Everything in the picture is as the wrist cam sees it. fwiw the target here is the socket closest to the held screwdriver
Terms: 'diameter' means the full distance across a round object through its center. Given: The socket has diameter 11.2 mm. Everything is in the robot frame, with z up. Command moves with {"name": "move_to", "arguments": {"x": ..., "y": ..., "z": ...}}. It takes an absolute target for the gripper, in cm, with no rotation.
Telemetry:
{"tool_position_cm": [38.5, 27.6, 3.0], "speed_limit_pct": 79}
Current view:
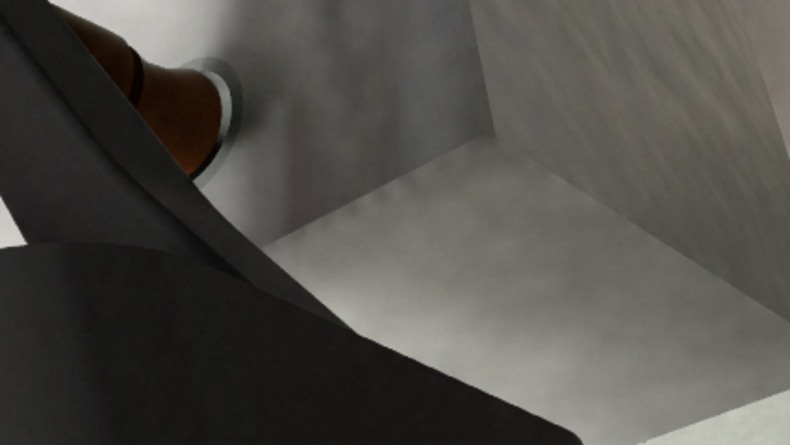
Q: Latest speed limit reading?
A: 79%

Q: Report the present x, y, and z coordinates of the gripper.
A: [38.5, 27.6, 3.0]

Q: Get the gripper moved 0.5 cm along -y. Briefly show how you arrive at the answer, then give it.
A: Now at [38.5, 27.6, 3.0]
Move by [0.0, -0.5, 0.0]
x: 38.5 + 0.0 = 38.5
y: 27.6 - 0.5 = 27.1
z: 3.0 + 0.0 = 3.0
=> {"name": "move_to", "arguments": {"x": 38.5, "y": 27.1, "z": 3.0}}
